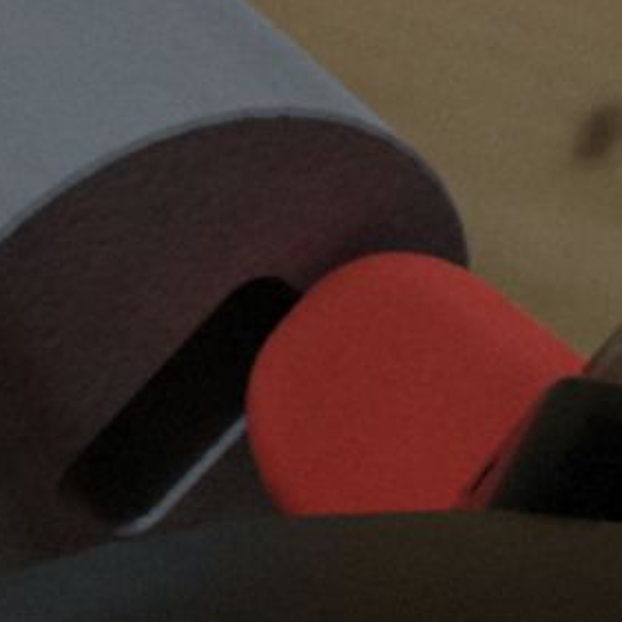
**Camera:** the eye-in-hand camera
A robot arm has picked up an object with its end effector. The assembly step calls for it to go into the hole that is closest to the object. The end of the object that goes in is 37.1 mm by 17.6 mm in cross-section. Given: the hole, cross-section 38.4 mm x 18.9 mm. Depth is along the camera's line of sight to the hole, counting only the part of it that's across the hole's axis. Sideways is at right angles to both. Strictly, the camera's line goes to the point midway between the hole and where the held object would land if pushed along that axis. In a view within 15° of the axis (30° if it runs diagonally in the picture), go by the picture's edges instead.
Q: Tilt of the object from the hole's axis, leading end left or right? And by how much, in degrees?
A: 0 degrees
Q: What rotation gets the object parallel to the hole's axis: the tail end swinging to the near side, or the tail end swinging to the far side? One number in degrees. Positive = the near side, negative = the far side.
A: 0
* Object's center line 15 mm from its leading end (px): [389, 399]
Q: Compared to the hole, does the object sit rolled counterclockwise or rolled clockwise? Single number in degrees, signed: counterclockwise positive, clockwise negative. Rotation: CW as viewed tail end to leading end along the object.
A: 1
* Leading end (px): [321, 327]
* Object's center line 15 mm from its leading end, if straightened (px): [388, 399]
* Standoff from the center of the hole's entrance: 0.5 mm
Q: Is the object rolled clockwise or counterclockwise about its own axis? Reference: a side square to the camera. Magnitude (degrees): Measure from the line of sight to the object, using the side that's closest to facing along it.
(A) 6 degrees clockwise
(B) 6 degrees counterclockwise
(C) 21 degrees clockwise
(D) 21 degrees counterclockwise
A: B
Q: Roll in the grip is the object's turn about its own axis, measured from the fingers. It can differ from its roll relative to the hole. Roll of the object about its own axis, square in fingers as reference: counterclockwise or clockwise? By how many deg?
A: 8 degrees clockwise
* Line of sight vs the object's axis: 50 degrees
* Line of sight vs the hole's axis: 49 degrees
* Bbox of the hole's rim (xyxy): [57, 277, 327, 535]
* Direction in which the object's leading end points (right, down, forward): [-0.49, -0.59, 0.64]
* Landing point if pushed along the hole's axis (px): [319, 325]
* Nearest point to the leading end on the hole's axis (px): [195, 412]
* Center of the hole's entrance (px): [194, 410]
